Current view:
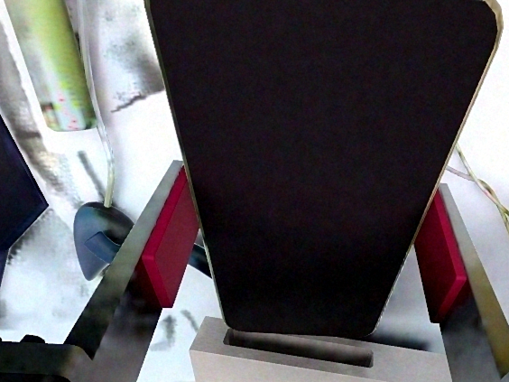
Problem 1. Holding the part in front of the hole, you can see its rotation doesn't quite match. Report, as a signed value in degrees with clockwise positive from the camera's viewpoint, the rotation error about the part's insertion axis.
-7 degrees

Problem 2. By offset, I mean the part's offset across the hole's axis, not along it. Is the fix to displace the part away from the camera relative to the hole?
No

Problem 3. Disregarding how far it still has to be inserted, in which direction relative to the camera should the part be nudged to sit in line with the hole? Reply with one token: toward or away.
toward

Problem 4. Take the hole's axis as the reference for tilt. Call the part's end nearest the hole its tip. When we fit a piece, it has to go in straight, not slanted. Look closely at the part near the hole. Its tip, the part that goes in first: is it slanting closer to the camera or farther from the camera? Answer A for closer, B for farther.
B

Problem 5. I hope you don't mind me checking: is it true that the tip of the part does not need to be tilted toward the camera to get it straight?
No

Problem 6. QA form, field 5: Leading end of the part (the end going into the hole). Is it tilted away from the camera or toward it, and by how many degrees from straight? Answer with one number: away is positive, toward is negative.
11°
